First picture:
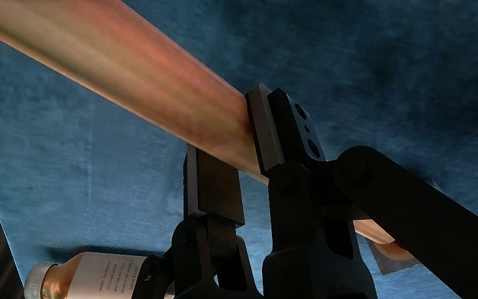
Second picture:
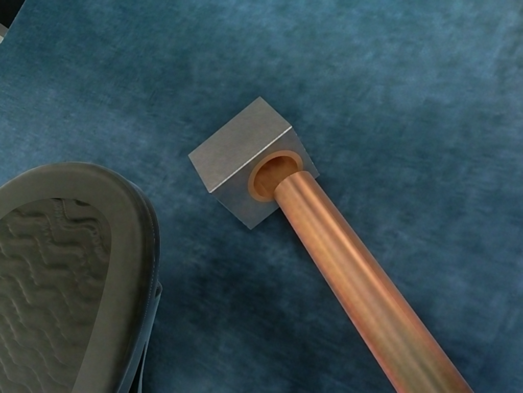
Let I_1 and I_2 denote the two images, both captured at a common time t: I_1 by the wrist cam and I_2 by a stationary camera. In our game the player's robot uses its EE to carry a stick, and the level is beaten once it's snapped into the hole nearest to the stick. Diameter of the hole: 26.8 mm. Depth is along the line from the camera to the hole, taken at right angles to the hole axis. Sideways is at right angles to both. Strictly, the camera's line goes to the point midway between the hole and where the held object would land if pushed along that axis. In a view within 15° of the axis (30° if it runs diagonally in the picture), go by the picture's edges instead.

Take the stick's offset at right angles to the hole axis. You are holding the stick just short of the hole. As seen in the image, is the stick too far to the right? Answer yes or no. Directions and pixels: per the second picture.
Yes
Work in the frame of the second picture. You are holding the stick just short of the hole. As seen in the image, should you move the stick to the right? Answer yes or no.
No
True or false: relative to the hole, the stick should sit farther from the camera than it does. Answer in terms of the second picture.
False
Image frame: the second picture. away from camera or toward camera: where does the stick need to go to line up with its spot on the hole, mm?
toward camera, 7.2 mm
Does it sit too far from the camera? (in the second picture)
Yes.
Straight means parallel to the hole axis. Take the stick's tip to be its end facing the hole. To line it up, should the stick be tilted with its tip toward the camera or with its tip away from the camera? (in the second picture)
Tilt it 15° with its tip away from the camera.
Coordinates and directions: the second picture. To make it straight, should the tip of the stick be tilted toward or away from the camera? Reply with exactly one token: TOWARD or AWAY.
AWAY
